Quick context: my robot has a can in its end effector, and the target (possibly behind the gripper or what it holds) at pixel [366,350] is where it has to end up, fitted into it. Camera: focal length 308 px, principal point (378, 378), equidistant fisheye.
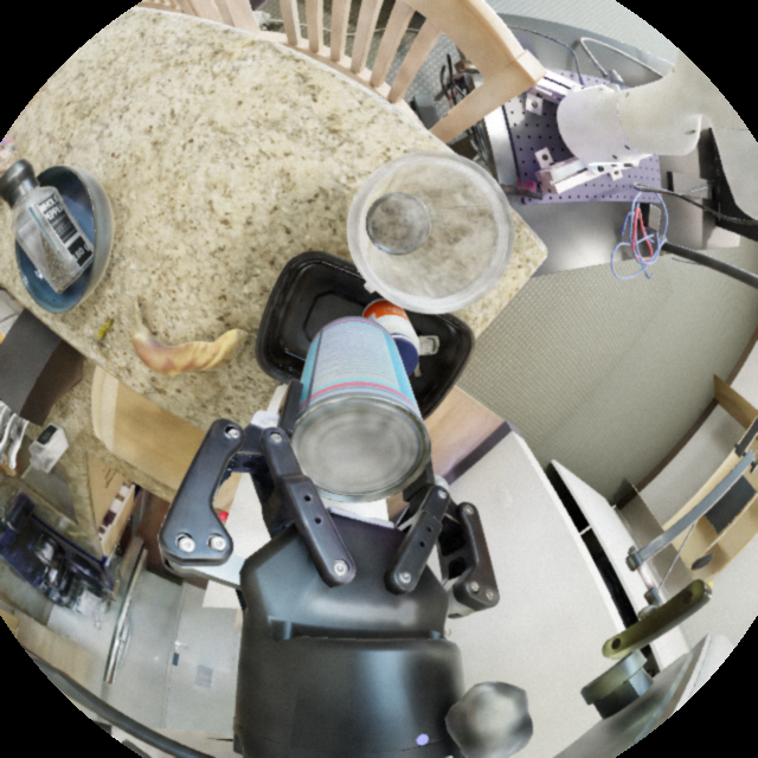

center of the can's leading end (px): (352, 358)
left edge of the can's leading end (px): (309, 362)
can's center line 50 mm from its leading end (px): (354, 391)
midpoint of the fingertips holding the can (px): (357, 411)
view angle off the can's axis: 26°
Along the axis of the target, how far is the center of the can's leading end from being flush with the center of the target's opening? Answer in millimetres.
Hard to tell from this far: about 42 to 75 mm. A closer look would help.
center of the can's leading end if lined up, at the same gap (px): (370, 386)
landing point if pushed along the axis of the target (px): (352, 326)
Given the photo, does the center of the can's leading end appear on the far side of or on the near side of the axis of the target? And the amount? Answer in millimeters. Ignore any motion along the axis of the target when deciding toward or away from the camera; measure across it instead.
near side, 28.0 mm
